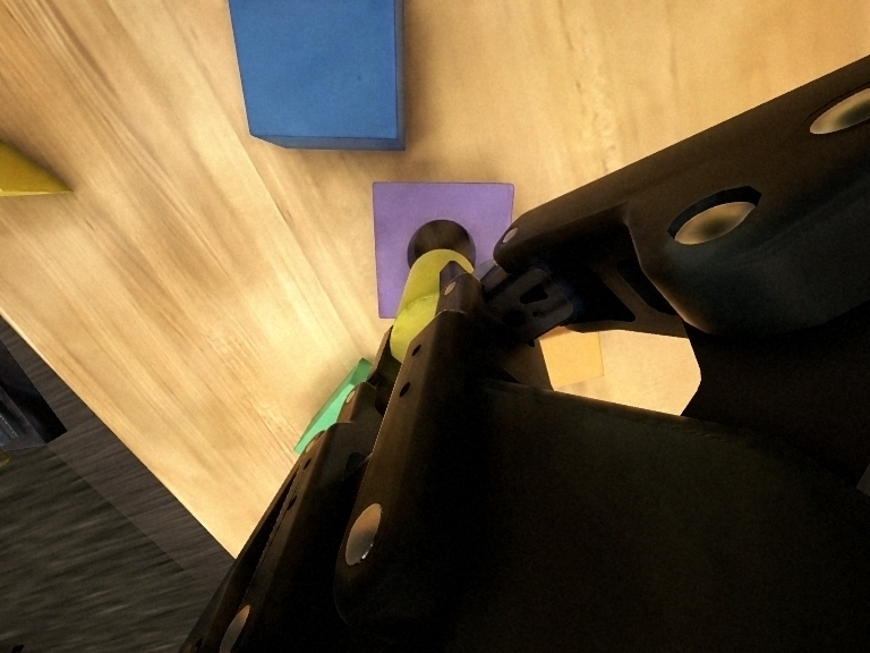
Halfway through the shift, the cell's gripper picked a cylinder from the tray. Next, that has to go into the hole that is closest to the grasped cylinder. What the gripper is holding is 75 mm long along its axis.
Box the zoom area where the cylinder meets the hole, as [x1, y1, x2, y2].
[350, 180, 560, 390]
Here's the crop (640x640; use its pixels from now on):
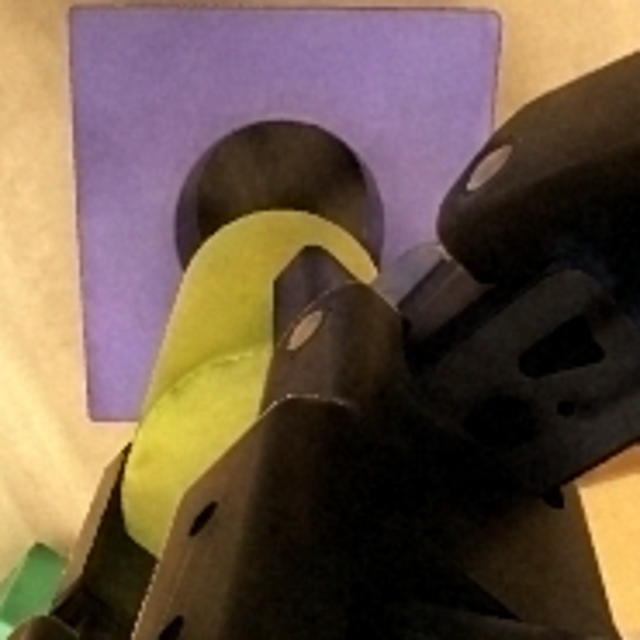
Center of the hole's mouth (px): x=280, y=231
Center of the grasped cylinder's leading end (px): x=281, y=313
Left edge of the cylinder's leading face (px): x=177, y=313
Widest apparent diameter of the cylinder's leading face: 206 px
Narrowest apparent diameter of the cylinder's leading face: 200 px
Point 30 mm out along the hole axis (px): x=281, y=260
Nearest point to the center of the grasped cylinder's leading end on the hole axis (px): x=280, y=236
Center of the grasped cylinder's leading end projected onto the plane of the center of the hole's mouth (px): x=280, y=307

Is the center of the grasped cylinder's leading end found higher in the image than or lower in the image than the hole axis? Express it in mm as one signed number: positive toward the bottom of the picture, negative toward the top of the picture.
14.1

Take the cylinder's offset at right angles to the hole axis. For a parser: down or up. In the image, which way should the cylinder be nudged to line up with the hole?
up
